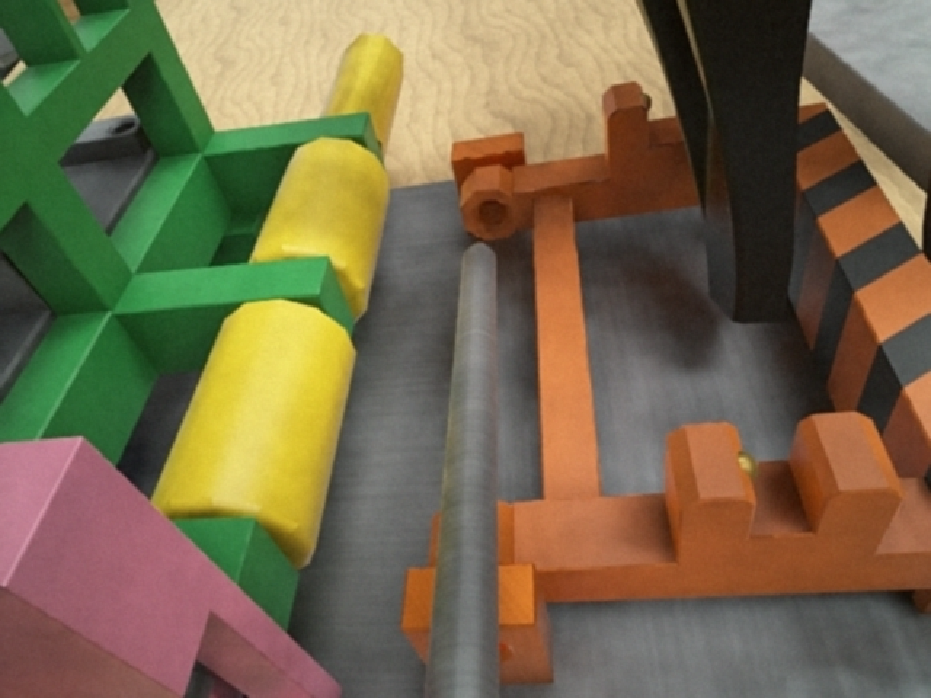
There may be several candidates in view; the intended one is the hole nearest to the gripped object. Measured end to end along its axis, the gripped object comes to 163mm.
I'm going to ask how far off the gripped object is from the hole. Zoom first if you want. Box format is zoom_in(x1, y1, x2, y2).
zoom_in(300, 90, 630, 420)
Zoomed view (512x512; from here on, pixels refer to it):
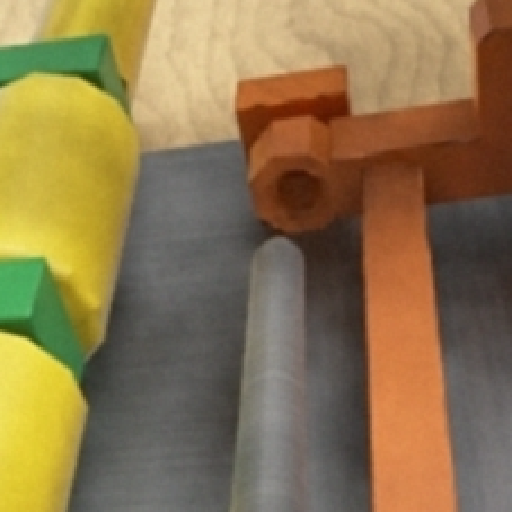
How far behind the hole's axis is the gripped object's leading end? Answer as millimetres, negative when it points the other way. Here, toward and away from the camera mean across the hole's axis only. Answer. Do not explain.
-7
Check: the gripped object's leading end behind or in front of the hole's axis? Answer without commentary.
In front
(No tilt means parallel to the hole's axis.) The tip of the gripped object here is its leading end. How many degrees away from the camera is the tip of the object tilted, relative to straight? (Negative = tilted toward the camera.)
14°
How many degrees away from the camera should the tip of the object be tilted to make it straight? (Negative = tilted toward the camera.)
-14°
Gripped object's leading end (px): [279, 245]
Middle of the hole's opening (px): [297, 194]
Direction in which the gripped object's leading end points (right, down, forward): [0.03, -0.54, 0.84]
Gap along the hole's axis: 20 mm
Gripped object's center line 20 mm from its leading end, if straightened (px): [273, 362]
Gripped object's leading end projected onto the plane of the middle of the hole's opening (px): [283, 151]
